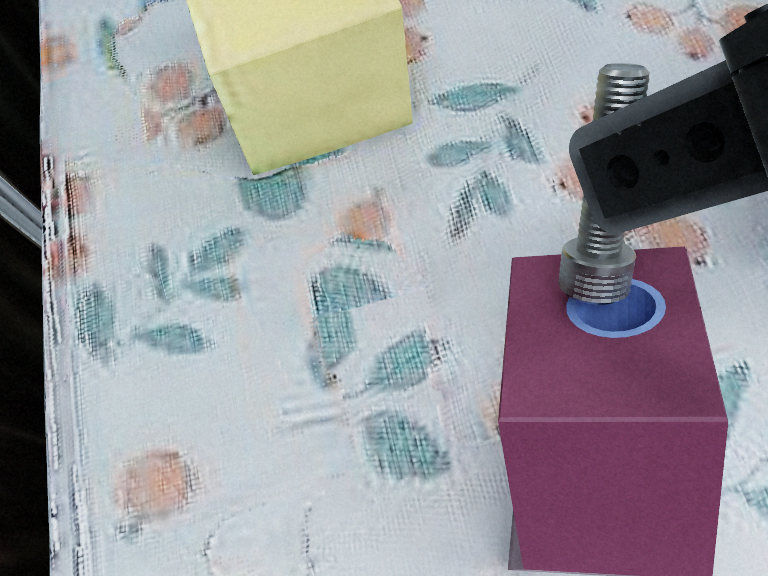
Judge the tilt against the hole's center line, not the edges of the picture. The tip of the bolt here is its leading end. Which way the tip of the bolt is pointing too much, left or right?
It points too much to the left.
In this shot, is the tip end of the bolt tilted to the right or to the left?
It's tilted to the left.
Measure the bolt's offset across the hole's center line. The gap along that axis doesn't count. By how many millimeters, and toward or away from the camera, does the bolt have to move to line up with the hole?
2 mm toward the camera.
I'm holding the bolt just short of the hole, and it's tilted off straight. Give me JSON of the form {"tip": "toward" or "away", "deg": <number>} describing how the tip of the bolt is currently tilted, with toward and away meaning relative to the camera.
{"tip": "toward", "deg": 10}
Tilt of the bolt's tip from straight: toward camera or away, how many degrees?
Toward, 10°
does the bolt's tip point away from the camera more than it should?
no
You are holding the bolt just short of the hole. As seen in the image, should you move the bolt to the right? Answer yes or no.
Yes
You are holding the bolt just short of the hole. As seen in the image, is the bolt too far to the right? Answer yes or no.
No
